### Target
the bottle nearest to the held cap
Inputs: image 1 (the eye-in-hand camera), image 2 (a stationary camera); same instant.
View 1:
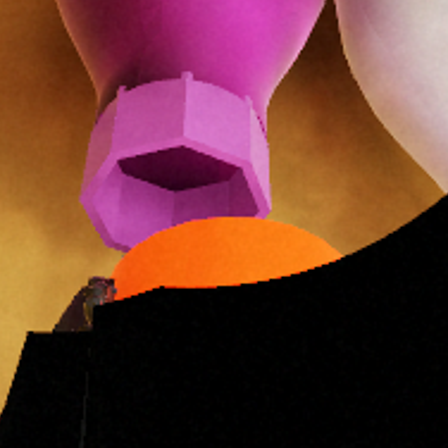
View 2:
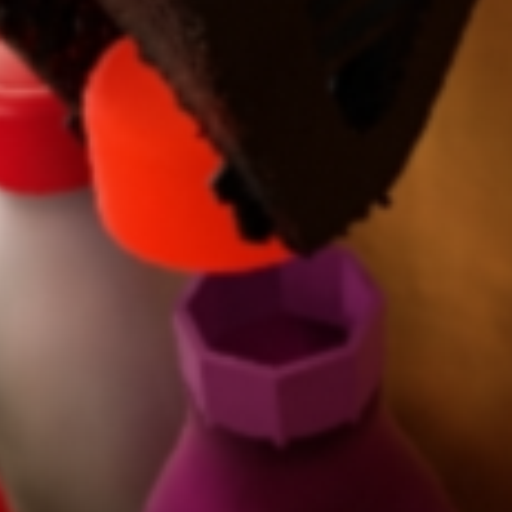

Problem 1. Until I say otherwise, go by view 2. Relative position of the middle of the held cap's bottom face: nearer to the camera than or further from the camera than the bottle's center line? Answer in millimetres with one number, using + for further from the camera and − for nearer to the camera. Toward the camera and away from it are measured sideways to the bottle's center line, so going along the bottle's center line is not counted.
6

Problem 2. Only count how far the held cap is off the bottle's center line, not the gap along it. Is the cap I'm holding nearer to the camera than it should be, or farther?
It's farther than it should be.

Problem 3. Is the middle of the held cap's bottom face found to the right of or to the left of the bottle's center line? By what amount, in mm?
left, 4 mm

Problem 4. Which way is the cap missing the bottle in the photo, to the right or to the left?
It's missing it to the left.
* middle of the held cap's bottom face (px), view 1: [232, 301]
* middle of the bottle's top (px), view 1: [175, 205]
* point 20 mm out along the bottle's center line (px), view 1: [166, 343]
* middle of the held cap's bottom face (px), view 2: [228, 184]
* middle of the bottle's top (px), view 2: [276, 301]
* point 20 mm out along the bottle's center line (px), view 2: [266, 166]
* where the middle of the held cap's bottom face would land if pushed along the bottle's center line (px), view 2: [237, 270]
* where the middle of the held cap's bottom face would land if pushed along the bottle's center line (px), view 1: [232, 213]

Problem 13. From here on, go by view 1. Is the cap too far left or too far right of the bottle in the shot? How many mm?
Right, 7 mm

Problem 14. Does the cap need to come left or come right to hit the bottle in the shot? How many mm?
Left, 7 mm
